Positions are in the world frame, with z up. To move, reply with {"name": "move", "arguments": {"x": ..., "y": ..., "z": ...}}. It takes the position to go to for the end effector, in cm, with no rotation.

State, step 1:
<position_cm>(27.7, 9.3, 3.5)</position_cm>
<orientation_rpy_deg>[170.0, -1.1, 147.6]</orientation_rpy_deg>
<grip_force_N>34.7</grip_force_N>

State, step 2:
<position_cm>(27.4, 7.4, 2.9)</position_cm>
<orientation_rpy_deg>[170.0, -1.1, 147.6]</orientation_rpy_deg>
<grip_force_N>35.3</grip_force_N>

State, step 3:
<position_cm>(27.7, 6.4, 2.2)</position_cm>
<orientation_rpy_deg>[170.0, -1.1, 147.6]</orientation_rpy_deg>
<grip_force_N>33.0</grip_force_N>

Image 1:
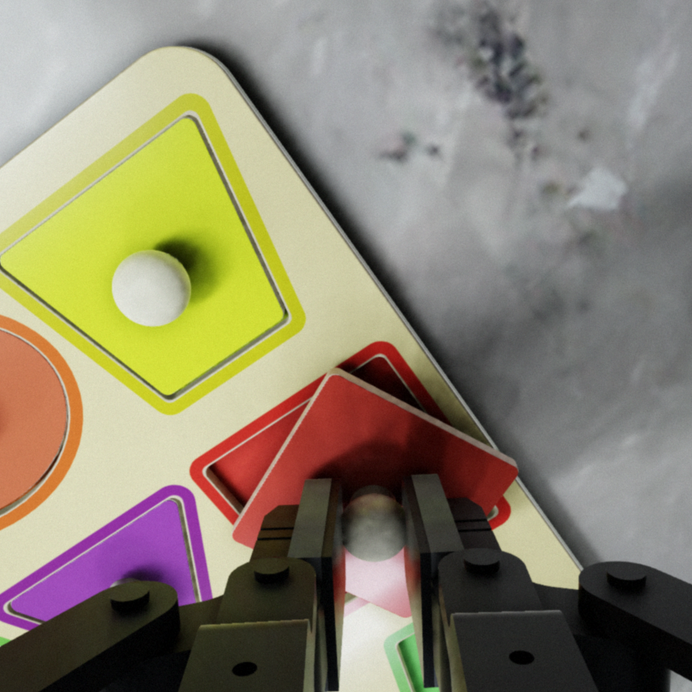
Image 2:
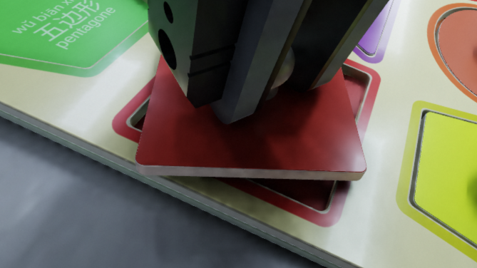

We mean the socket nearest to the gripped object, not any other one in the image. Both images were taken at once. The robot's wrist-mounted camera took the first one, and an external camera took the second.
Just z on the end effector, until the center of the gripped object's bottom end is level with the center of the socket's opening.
{"name": "move", "arguments": {"x": 27.7, "y": 6.4, "z": 2.0}}

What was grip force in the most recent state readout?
33.0 N

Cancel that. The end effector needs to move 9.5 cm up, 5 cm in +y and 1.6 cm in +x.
{"name": "move", "arguments": {"x": 29.3, "y": 11.4, "z": 11.7}}
